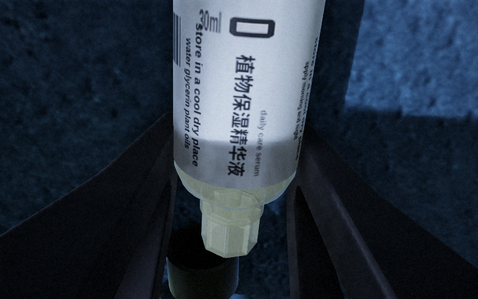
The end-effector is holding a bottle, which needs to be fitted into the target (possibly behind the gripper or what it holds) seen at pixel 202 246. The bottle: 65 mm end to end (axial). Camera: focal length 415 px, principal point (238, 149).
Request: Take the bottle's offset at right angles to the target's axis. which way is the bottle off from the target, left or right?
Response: right

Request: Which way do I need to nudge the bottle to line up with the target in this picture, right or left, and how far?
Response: Left, 6.6 mm

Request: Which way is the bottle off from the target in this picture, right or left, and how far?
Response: Right, 6.6 mm

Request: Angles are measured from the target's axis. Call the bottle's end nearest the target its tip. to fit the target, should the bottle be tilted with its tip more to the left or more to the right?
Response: right

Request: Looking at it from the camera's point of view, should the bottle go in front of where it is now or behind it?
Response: front
